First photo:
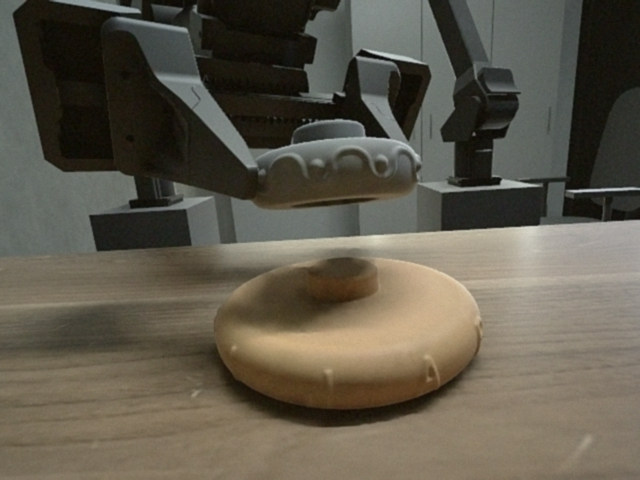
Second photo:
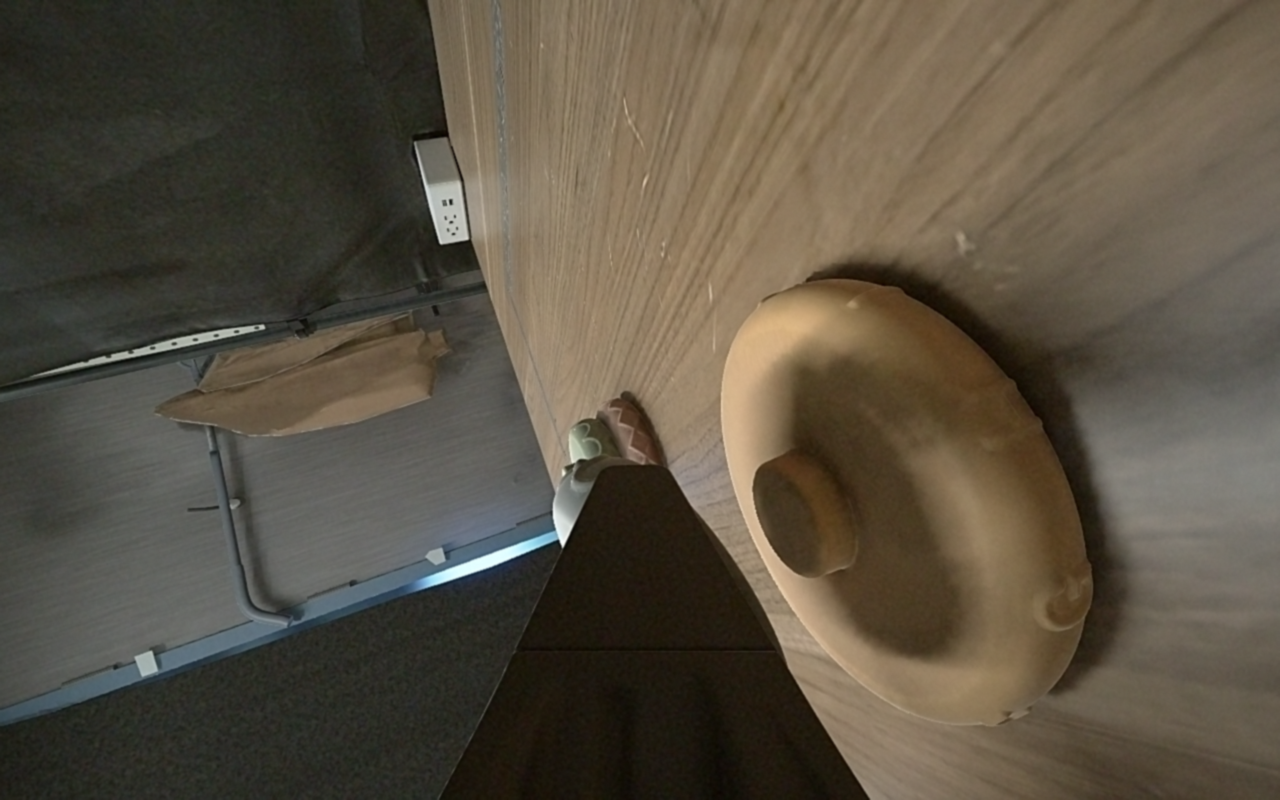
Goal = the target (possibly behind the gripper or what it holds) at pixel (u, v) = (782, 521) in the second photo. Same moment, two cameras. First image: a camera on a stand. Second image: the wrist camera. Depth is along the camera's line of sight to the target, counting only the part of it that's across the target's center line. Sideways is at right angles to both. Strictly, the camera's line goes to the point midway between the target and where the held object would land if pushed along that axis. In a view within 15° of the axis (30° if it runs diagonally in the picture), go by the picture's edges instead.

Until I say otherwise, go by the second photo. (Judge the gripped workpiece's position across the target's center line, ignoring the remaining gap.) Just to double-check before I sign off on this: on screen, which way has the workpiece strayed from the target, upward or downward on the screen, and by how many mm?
Downward, 4 mm
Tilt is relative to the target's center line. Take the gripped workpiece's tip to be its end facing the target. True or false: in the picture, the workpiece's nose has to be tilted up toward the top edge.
False
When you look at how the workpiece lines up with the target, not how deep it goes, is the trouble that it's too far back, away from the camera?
No
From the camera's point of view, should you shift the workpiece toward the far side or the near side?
The far side
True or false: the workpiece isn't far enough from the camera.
True
